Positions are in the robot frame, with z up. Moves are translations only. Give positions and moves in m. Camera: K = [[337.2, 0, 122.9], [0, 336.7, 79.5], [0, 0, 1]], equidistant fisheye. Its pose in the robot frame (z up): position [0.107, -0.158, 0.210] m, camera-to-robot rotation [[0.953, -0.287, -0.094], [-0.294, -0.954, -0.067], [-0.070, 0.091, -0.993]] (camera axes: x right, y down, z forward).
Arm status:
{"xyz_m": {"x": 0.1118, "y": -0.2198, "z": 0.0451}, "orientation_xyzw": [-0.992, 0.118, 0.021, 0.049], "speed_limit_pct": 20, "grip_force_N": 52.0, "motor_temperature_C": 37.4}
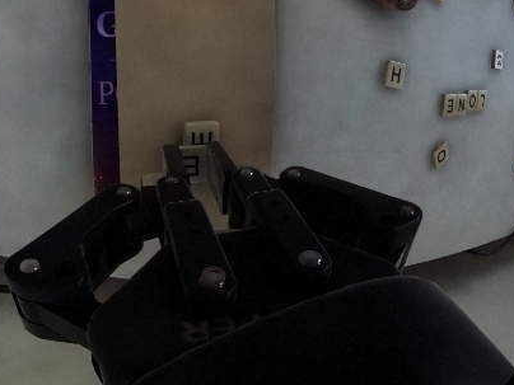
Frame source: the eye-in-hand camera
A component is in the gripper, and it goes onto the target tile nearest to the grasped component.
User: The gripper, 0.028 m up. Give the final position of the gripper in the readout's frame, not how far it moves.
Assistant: {"x": 0.1118, "y": -0.2198, "z": 0.0731}
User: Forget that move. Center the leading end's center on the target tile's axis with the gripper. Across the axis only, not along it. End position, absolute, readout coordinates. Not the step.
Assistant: {"x": 0.1218, "y": -0.2125, "z": 0.0451}
